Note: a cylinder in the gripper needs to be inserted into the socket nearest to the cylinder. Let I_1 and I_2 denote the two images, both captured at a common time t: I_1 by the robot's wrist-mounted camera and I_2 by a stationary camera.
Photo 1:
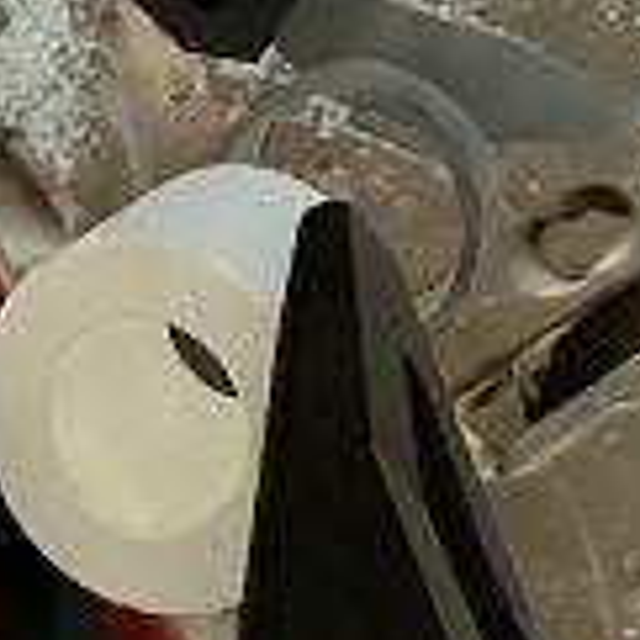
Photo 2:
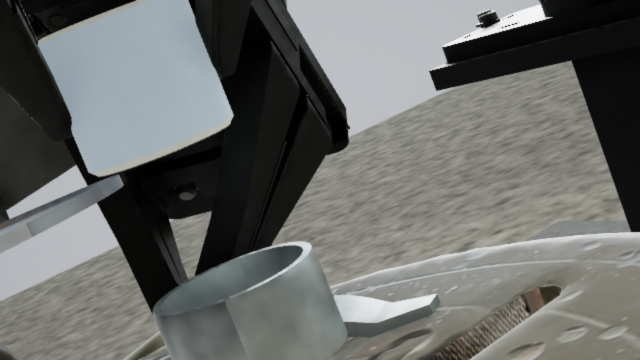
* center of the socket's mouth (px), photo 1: (336, 222)
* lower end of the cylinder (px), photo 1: (246, 313)
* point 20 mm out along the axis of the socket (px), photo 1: (299, 262)
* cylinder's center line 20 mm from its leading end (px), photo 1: (188, 377)
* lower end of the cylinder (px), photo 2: (164, 149)
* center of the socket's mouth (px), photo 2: (232, 277)
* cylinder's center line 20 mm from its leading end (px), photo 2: (130, 66)
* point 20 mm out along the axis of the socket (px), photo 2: (199, 197)
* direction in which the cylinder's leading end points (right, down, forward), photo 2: [0.36, 0.92, 0.16]
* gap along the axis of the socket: 0.033 m
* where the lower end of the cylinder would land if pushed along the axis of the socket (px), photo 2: (220, 283)
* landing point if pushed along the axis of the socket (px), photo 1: (317, 236)

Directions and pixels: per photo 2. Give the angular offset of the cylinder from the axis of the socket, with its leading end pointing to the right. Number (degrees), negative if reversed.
0

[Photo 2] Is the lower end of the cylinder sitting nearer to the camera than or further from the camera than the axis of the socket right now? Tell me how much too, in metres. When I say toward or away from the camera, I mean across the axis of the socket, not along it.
nearer, 0.001 m

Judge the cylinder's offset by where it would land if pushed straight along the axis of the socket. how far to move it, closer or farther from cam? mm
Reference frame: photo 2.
farther, 1 mm

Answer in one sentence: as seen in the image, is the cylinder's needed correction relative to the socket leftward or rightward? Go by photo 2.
Its needed correction is rightward.

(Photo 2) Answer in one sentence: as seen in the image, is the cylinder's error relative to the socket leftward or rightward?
Its error is leftward.

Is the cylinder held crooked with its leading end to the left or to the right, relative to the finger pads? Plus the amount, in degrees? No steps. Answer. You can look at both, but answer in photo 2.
0°
